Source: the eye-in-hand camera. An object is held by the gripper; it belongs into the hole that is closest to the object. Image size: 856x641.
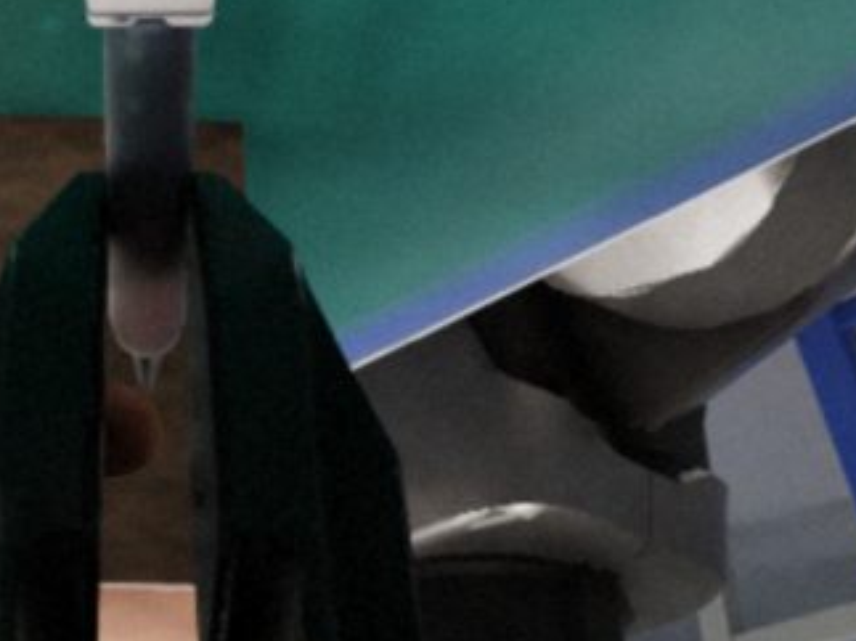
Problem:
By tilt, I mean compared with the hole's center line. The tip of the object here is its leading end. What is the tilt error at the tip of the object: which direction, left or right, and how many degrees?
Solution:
Right, 3.2°
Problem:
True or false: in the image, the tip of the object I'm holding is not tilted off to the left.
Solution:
True
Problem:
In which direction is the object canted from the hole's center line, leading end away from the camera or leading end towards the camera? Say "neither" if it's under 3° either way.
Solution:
away
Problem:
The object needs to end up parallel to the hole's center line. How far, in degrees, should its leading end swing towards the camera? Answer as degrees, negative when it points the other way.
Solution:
8.9
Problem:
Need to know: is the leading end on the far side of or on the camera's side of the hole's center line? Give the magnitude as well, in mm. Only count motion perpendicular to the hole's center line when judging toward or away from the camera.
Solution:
far side, 3.7 mm
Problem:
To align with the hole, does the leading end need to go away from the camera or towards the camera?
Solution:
towards
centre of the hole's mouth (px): (109, 429)
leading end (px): (146, 389)
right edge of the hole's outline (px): (162, 436)
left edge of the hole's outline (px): (57, 421)
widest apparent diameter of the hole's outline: 105 px
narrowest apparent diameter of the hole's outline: 93 px
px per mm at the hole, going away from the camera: 6.6
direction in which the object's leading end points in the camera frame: [0.06, 0.32, 0.95]
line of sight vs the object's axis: 19.3°
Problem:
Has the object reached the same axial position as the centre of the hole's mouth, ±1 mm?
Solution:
no
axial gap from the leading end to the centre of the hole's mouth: 5.8 mm
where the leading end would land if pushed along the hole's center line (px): (143, 409)
